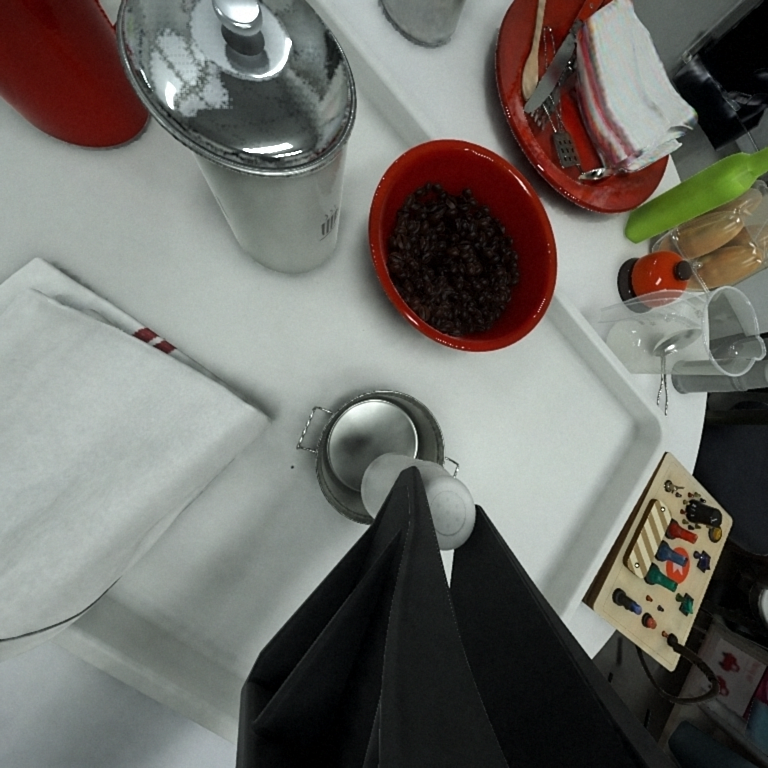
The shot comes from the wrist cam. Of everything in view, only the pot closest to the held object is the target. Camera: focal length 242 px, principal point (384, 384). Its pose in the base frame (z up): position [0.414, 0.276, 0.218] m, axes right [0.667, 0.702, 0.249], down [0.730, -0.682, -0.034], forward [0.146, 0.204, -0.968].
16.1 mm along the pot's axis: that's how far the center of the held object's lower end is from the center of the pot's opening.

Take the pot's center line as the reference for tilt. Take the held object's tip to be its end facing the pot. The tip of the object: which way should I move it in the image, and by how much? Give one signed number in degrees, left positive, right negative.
-2°
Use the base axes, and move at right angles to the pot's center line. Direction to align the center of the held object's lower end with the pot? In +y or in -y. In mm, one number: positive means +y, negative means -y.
10
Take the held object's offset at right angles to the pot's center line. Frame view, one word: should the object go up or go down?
up
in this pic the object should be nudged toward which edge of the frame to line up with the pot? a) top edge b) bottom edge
a
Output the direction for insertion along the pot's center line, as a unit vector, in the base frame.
[0.00, 0.00, -1.00]
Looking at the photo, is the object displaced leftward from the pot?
No
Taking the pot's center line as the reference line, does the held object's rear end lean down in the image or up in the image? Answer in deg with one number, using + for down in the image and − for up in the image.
-12
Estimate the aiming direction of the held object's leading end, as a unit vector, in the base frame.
[0.12, -0.18, -0.98]
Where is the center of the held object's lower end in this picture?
(393, 487)
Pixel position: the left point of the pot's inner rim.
(317, 461)
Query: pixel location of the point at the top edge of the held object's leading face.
(391, 452)
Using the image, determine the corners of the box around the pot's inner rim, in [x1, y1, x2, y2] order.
[318, 392, 443, 523]
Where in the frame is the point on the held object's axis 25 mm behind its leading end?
(407, 493)
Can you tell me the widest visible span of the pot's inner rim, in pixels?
133
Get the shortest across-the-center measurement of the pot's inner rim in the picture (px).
122
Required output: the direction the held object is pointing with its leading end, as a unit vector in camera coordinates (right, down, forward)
[-0.28, 0.24, 0.93]
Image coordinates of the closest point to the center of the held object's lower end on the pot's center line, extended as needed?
(391, 463)
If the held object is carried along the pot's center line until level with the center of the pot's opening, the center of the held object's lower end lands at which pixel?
(387, 478)
